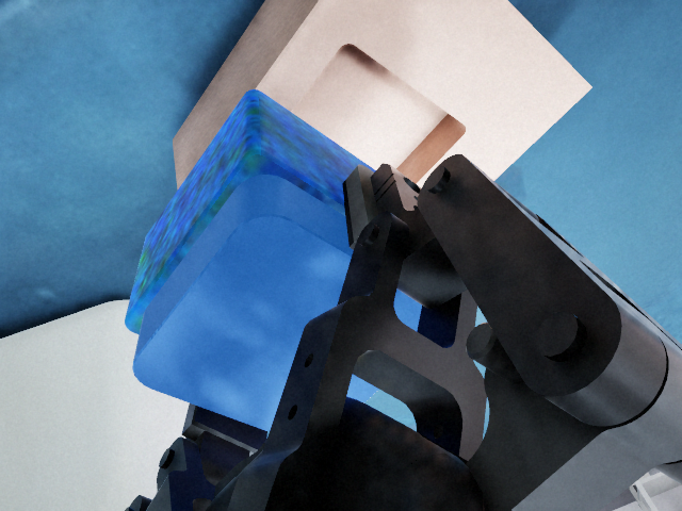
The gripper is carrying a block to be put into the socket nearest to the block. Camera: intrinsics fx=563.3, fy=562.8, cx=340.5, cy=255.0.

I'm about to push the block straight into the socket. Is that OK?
Not yet. Tilt the block's back end 4° right and 12° away from the camera, pivoting on its leading end. Move the block 33 mm right and 10 mm away from the camera. Then push it straight in.
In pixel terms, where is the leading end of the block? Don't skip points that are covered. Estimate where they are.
(279, 218)
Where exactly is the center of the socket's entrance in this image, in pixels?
(355, 155)
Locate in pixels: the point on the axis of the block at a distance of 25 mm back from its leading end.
(283, 262)
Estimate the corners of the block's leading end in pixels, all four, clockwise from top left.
(251, 83), (413, 195), (299, 318), (141, 241)
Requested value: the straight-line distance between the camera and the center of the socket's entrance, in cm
21.7 cm
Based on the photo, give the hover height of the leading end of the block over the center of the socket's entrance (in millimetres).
28
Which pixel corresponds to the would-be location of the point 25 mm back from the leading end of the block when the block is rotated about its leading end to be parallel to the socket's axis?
(294, 272)
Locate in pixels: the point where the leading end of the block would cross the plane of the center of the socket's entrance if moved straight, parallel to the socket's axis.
(264, 167)
